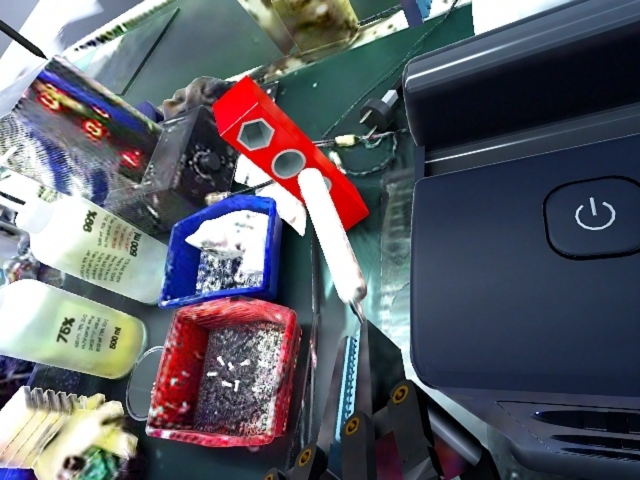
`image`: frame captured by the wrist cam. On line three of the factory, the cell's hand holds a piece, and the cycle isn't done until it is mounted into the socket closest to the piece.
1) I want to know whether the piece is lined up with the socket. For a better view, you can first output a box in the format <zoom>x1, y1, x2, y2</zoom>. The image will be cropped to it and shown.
<zoom>240, 110, 380, 250</zoom>
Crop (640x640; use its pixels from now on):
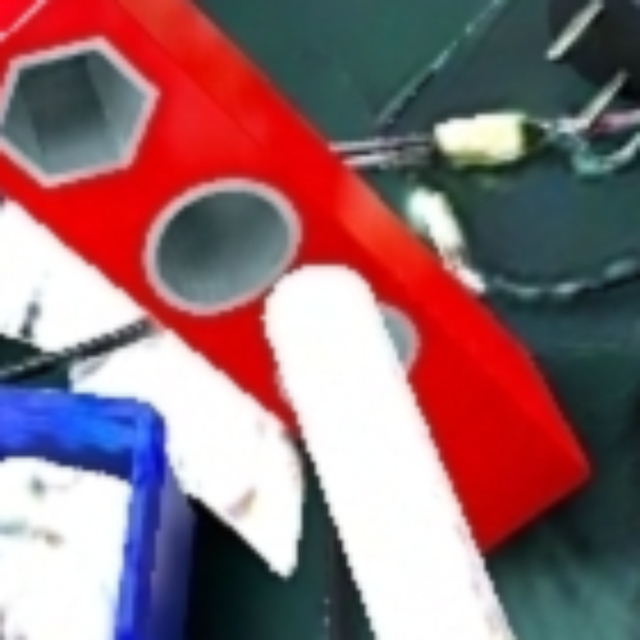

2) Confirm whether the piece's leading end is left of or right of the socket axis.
Right

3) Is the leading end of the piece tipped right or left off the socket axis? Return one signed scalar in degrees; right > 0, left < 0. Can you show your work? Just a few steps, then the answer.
Leading end at (312, 298)
50 mm back along its center line: (402, 526)
If it were straight, that would be at (414, 526)
The difference has a component of 10.7 px left
At about 7.29 px/mm, that's 10.7 / 7.29 = 1.5 mm
Its tail end leans asin(1.5 / 50) = 2° that way, so its leading end points right
Answer: 2

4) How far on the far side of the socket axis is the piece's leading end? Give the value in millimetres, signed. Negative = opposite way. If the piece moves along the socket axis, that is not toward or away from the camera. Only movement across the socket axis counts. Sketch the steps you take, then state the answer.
Leading end at (312, 298), socket at (221, 249)
Gap along the axis ≈ 24.5 mm
Pushed straight in, it lands at (269, 204)
Its miss has a component of 22.0 px toward the camera
Scale that way ≈ 4.81 px/mm
Offset = 22.0 / 4.81 = 4.6 mm
Answer: -4.6

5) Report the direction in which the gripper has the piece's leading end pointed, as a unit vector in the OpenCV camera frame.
[-0.27, -0.72, 0.64]

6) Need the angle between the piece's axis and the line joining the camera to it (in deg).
41

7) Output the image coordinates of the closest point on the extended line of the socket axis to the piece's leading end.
(261, 344)
